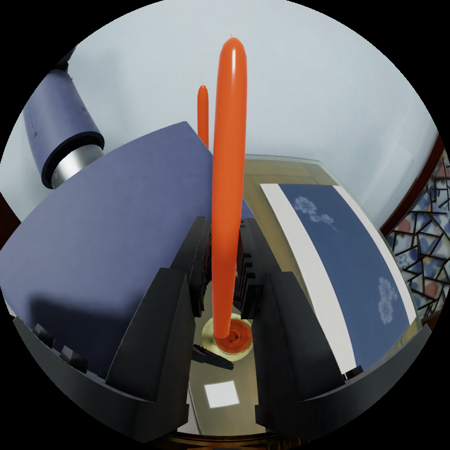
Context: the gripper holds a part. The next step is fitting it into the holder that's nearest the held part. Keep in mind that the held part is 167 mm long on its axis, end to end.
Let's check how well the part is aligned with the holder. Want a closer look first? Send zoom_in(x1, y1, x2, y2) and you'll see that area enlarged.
zoom_in(190, 270, 290, 370)
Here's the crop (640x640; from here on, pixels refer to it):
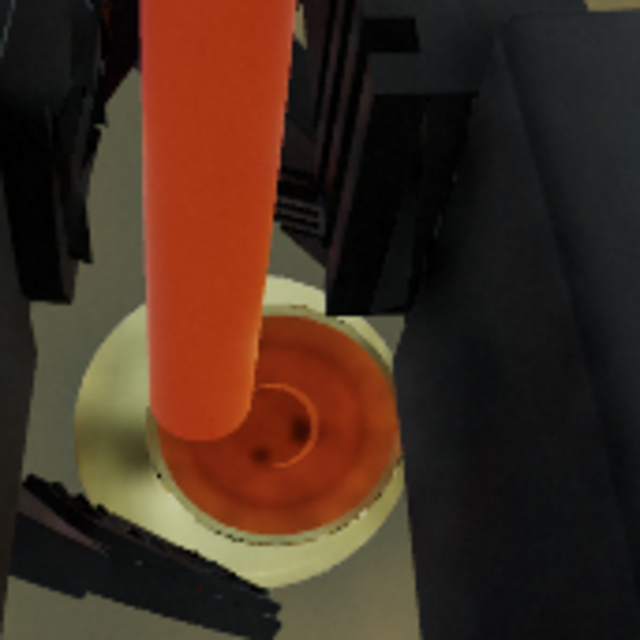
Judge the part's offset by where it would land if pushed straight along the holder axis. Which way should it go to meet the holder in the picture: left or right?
Right
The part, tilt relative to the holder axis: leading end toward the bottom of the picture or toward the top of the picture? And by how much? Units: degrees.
Down, 24°
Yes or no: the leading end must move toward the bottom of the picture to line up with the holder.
Yes
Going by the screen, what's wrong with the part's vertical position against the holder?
It's high
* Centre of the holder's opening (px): [278, 424]
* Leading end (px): [199, 401]
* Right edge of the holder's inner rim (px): [391, 419]
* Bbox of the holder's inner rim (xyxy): [162, 318, 391, 531]
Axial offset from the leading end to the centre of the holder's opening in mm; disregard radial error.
Unclear when looking along the axis: probably 10 to 25 mm. A side view would help.
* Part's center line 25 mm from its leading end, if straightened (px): [206, 390]
